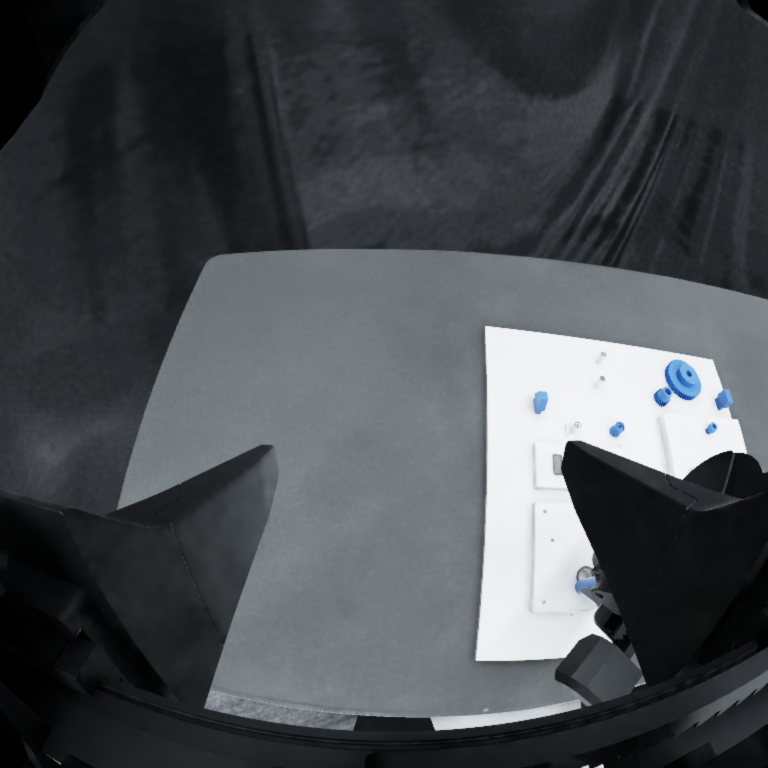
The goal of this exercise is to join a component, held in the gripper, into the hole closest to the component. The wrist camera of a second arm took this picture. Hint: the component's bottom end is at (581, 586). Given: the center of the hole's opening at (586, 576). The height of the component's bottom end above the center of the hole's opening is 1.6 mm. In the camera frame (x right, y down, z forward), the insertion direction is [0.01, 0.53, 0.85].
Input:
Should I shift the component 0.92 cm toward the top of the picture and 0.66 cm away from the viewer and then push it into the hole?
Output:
Yes. It's already straight, so go ahead.
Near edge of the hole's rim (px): (578, 578)
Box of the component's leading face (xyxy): [574, 578, 589, 594]
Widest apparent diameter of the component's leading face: 16 px
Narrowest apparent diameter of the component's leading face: 14 px
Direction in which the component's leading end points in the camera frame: [0.03, 0.52, 0.85]
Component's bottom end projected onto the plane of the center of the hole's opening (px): (581, 586)
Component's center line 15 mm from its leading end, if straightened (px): (588, 585)
